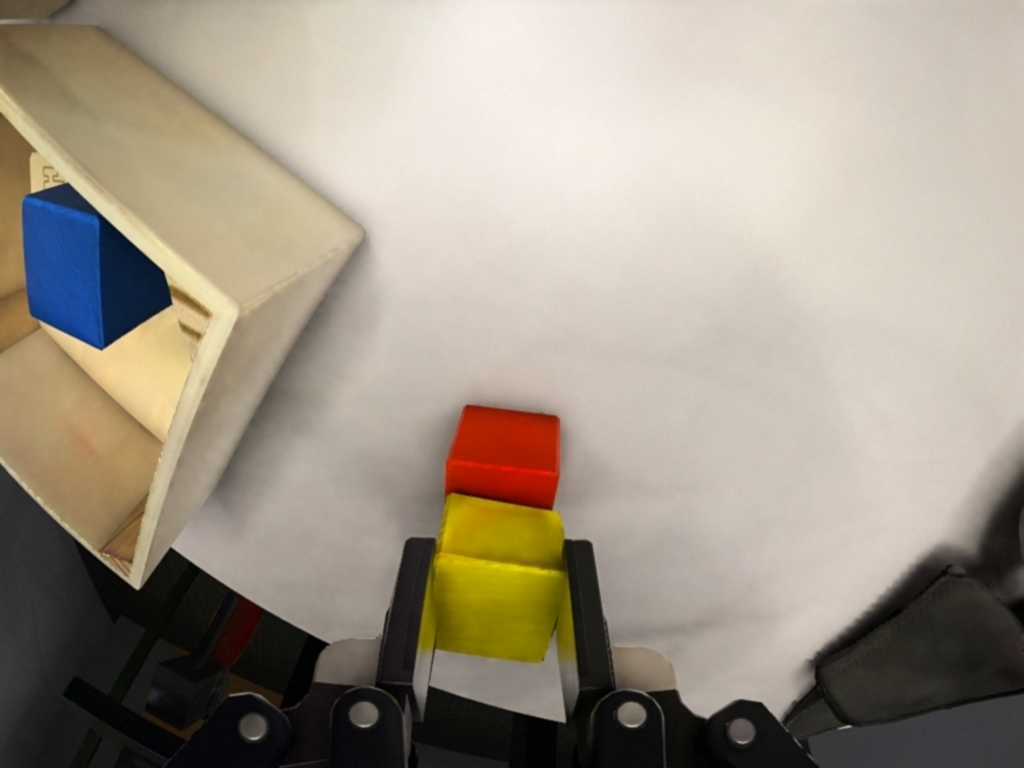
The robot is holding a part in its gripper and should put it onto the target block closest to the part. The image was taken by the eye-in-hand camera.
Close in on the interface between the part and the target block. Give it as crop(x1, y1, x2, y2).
crop(380, 430, 670, 720)
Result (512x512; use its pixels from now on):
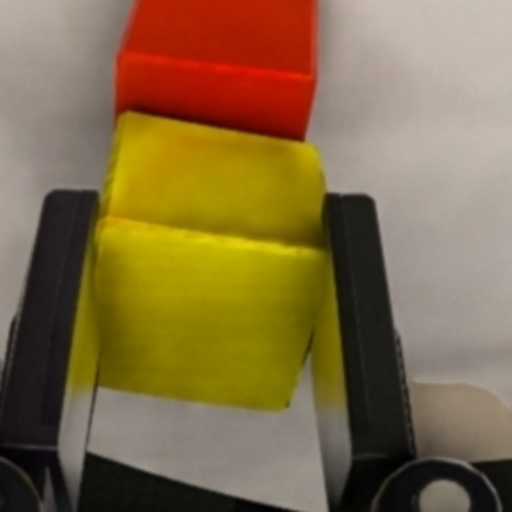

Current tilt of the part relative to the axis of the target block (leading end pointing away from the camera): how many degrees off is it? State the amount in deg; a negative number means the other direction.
14

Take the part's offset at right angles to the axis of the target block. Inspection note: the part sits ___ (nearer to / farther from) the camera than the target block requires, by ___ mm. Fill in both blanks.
Farther from, 9 mm

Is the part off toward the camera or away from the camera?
away from the camera

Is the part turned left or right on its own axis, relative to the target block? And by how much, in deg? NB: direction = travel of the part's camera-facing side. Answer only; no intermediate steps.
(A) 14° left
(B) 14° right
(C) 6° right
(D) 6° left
C

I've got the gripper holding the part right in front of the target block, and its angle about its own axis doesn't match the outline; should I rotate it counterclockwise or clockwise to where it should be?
Rotate it 6° counterclockwise.

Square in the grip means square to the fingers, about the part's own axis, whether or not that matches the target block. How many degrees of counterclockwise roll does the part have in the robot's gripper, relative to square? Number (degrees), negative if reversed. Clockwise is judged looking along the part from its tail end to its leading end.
-10

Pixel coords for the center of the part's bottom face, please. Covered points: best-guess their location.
(202, 207)

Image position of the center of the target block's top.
(207, 140)

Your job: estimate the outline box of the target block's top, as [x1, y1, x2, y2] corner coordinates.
[111, 52, 319, 214]

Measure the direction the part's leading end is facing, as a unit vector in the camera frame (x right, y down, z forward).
[-0.02, -0.28, 0.96]

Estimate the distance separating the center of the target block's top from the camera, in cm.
13.4 cm

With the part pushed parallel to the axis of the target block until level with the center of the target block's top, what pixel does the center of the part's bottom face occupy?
(206, 181)
